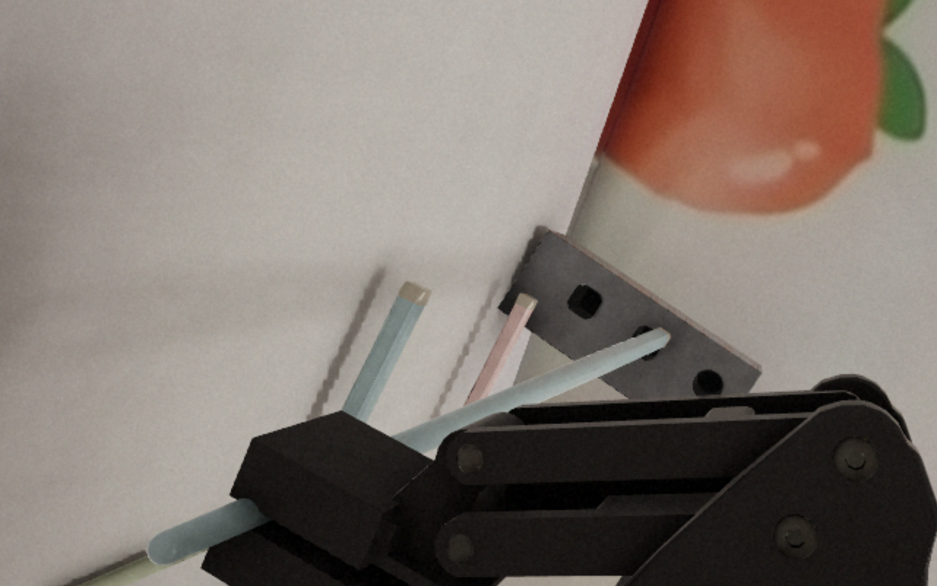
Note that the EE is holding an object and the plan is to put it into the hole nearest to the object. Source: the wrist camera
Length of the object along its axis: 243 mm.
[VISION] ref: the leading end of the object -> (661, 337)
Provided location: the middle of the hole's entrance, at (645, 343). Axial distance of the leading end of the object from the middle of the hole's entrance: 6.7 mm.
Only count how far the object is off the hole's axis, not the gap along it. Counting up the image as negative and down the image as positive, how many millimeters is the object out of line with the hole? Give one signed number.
-2.9 mm
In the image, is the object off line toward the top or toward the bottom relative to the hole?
Toward the top
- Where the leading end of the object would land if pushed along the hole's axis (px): (663, 336)
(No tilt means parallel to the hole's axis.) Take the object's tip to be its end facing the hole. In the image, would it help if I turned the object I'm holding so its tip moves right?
No
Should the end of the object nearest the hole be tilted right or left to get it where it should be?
left
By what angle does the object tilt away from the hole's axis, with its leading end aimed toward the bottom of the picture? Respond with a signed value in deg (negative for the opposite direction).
-2
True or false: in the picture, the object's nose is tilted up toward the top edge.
True
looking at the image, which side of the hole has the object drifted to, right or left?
right
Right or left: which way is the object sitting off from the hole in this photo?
right
